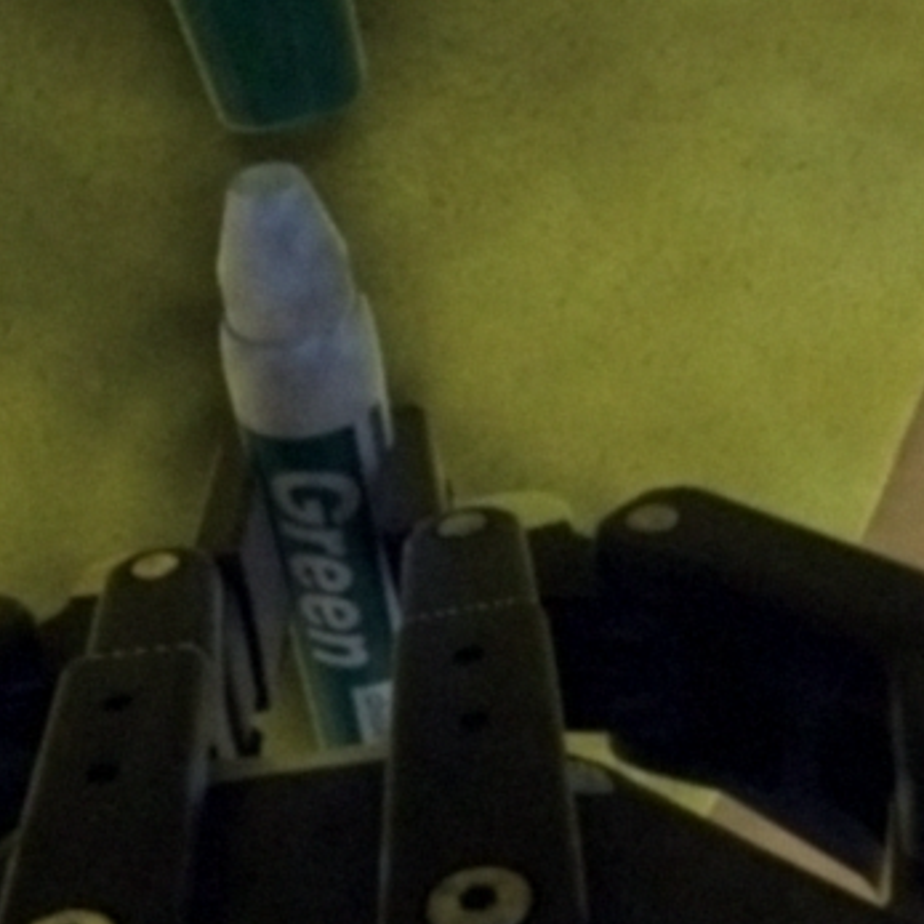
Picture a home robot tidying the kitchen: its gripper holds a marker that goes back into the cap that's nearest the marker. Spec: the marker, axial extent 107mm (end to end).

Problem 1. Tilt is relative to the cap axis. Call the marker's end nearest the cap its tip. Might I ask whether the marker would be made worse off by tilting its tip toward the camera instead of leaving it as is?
Yes
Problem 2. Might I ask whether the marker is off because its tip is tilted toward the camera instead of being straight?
Yes
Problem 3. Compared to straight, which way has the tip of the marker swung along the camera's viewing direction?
Toward the camera
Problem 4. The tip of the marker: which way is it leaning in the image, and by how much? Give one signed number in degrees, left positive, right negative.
-5°
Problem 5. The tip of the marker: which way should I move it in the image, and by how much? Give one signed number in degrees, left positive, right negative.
5°
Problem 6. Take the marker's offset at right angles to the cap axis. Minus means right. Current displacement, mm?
5 mm
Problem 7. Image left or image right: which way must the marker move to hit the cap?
Image right
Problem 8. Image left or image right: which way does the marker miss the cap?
Image left
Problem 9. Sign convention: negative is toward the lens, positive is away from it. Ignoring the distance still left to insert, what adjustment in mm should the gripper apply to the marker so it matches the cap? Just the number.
2
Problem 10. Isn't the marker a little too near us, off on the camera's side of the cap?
Yes
